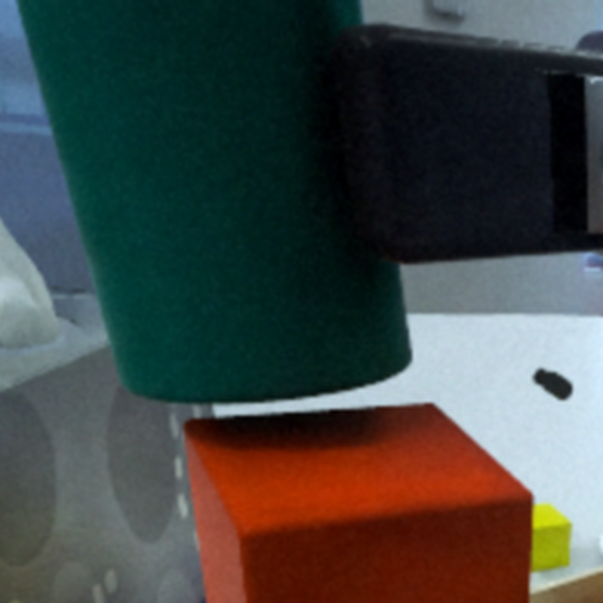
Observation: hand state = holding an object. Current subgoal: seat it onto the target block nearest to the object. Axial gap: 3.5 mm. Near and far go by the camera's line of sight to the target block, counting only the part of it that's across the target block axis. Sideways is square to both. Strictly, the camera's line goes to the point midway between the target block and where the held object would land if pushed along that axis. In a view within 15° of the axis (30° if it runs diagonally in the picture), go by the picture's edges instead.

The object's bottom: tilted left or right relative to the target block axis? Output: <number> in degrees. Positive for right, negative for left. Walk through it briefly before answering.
Bottom at x=275, y=374
30 mm back along its center line: x=214, y=79
If it were straight, that would be at x=252, y=82
The difference has a component of 39.9 px left
At about 11.15 px/mm, that's 39.9 / 11.15 = 3.6 mm
Its top leans asin(3.6 / 30) = 7° that way, so its bottom points right
So: 7
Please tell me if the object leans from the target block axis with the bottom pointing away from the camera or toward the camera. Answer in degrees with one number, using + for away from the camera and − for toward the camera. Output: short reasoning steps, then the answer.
If it were straight, the object would be seen about 73° from end-on
It's seen about 79° from end-on
Its top leans 79 - 73 = 6° away from the camera, so its bottom points toward the camera
So: -6
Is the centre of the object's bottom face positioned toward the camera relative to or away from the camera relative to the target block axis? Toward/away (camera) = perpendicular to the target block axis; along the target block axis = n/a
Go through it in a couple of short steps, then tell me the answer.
Bottom at x=275, y=374, target block at x=354, y=451
Gap along the axis ≈ 3.5 mm
Pushed straight on, it lands at x=278, y=403
Its miss has a component of 47.4 px away from the camera
Scale that way ≈ 3.09 px/mm
Offset = 47.4 / 3.09 = 15.3 mm
So: Away
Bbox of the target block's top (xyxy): [177, 399, 539, 527]
